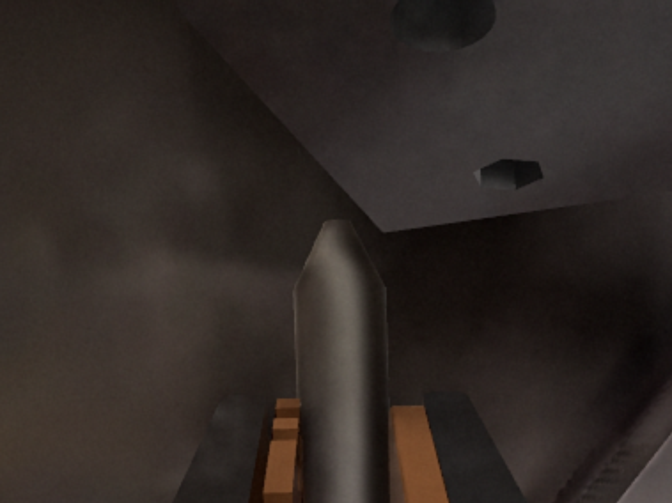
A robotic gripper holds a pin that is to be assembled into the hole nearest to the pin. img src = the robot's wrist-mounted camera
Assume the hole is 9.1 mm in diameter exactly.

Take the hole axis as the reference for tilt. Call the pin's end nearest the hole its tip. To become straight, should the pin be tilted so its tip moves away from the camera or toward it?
It should be tilted so its tip moves away from the camera.
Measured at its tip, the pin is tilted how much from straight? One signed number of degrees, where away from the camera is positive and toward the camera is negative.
-10°
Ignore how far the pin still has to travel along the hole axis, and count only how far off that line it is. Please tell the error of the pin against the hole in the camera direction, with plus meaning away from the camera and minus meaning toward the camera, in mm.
+6 mm
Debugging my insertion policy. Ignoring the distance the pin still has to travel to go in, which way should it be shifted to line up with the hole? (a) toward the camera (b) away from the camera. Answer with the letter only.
a
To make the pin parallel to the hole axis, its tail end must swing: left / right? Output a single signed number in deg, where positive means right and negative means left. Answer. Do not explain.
-1
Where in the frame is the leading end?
(337, 222)
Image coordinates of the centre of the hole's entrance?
(442, 19)
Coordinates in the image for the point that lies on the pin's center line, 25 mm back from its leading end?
(346, 496)
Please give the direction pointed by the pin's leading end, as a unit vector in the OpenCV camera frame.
[-0.03, -1.00, -0.03]
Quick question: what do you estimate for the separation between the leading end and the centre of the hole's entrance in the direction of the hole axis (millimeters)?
16 mm
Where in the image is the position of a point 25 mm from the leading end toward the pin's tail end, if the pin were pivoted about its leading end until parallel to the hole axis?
(336, 498)
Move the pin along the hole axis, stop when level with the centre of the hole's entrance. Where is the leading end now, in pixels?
(337, 61)
